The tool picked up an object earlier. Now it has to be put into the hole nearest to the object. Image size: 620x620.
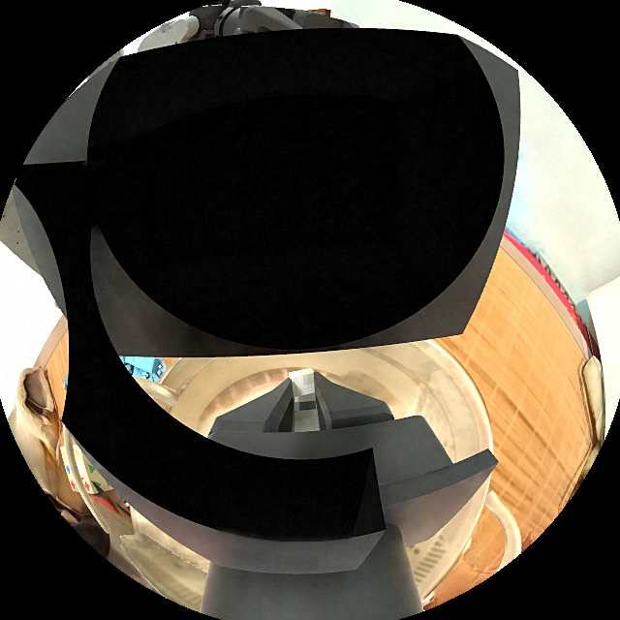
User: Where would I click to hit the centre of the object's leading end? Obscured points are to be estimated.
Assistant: (303, 392)
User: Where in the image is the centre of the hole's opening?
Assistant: (304, 405)
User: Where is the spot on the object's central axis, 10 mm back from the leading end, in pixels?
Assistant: (302, 379)
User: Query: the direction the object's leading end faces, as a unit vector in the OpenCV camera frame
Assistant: [0.07, 0.96, 0.26]
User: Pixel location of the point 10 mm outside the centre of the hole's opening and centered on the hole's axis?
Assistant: (303, 394)
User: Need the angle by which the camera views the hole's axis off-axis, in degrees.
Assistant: 53
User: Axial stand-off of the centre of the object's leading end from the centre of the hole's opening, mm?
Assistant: 17.5 mm
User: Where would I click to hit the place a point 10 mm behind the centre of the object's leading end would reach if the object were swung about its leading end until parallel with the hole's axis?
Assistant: (302, 379)
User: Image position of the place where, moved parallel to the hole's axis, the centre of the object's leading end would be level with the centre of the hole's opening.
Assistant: (305, 412)
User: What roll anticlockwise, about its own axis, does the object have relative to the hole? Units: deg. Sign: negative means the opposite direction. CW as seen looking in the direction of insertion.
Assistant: +14
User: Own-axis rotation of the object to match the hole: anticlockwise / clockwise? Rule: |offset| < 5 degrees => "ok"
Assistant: clockwise
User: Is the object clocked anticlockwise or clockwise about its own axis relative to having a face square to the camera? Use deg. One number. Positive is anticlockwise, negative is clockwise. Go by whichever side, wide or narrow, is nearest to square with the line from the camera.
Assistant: +13
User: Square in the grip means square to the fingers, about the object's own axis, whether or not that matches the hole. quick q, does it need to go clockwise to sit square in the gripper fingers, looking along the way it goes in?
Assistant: yes
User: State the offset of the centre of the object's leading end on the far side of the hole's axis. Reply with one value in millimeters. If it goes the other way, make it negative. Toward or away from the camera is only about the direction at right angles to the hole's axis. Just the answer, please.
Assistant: -8.2
